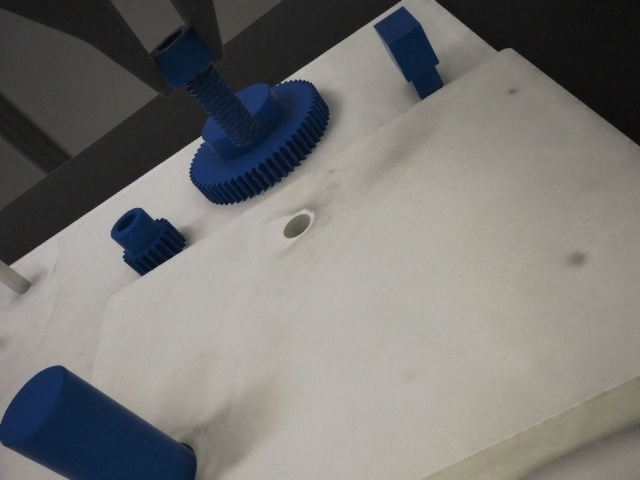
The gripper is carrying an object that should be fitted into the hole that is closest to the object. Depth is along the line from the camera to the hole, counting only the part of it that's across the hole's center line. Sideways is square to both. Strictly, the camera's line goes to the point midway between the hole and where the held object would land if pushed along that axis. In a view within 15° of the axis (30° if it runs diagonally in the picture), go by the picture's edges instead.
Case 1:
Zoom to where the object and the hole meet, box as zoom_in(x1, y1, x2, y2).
zoom_in(130, 0, 420, 290)
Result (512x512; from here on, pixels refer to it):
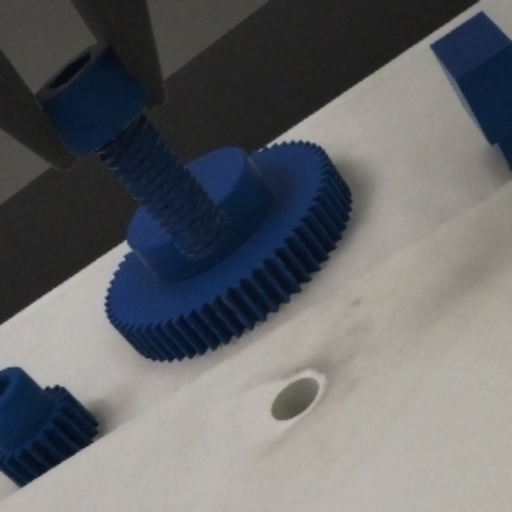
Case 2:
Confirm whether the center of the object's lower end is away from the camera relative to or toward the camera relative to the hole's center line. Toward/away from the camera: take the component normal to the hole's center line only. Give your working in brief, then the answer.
Leading end at (208, 240), hole at (294, 398)
Gap along the axis ≈ 31.9 mm
Pushed straight in, it lands at (330, 392)
Its miss has a component of 18.1 px toward the camera
Scale that way ≈ 3.45 px/mm
Offset = 18.1 / 3.45 = 5.2 mm
Answer: toward
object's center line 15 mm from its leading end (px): (137, 155)
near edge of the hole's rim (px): (303, 410)
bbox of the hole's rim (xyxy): [271, 377, 317, 419]
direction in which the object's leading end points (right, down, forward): [0.54, 0.63, 0.55]
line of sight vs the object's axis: 69°
